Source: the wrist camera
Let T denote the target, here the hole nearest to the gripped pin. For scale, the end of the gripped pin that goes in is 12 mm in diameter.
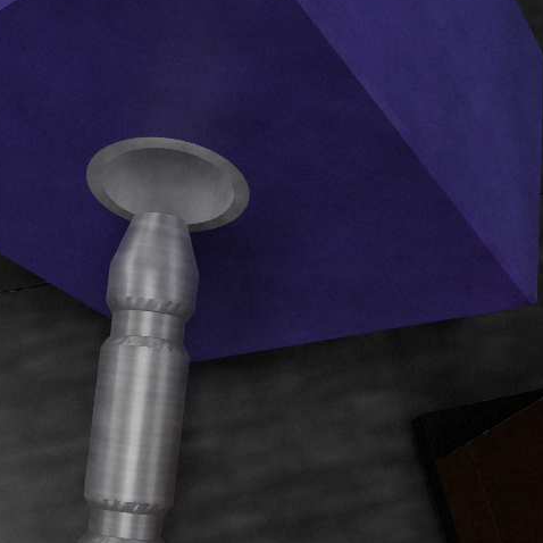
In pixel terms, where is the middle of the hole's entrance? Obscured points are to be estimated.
(167, 188)
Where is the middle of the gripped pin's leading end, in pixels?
(160, 218)
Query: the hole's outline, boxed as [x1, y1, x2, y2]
[101, 147, 233, 224]
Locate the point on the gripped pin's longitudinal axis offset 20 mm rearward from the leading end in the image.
(143, 366)
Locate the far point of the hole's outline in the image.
(162, 222)
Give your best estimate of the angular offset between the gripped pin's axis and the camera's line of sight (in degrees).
74.2
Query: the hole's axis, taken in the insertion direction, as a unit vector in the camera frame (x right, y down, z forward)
[0.14, -0.96, 0.26]
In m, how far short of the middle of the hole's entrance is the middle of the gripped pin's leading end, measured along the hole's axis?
0.003 m
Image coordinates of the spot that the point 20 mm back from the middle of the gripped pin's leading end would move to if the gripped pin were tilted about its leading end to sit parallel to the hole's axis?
(138, 356)
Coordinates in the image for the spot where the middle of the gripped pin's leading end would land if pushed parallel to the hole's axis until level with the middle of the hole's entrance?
(164, 196)
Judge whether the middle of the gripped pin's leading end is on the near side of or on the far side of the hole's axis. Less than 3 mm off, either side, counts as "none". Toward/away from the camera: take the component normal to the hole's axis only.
none
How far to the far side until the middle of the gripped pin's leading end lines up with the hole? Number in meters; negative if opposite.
-0.002
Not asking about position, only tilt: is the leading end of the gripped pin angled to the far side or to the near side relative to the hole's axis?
near side
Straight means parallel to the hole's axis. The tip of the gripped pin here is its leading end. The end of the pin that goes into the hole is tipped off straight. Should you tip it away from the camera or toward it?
away
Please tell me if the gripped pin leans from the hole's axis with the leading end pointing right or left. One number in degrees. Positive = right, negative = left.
-2.4
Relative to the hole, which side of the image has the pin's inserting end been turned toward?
Left
